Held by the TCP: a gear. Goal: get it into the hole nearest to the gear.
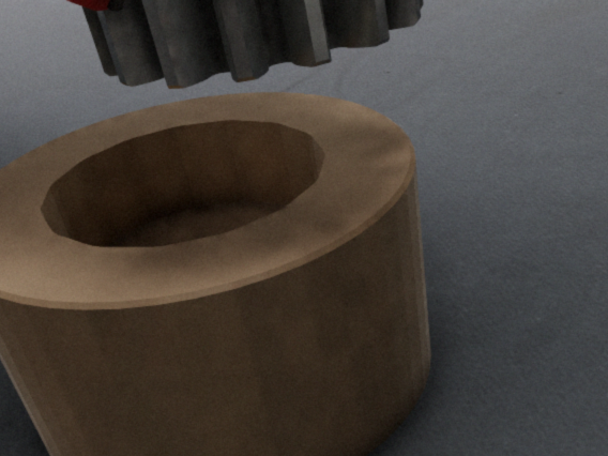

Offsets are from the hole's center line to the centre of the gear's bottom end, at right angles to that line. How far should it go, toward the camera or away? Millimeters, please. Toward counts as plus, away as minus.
-8.3 mm

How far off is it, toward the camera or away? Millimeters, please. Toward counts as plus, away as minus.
+8.3 mm

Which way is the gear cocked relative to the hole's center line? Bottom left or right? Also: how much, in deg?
2° right

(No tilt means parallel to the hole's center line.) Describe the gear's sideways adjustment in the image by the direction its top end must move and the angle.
Right, 2°

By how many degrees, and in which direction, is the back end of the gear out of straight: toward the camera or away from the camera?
4°, away from the camera

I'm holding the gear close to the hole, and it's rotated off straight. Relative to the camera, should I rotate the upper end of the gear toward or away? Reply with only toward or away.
toward
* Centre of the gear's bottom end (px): [265, 37]
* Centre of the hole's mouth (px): [184, 175]
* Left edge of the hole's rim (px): [40, 204]
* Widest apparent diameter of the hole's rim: 287 px
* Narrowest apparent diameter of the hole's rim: 114 px
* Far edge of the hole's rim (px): [179, 126]
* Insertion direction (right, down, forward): [0.11, 0.75, 0.65]
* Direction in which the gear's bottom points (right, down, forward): [0.15, 0.79, 0.60]
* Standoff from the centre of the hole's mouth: 0.0197 m
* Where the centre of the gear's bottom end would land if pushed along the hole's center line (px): [291, 177]
